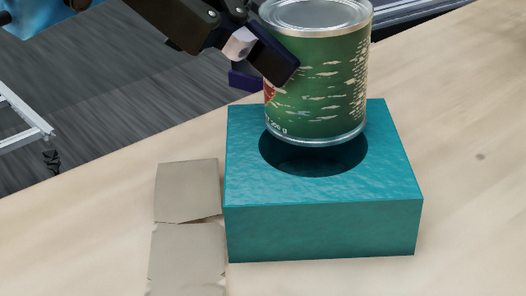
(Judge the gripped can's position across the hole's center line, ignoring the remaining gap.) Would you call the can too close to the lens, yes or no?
No
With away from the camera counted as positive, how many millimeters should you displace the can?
-25 mm
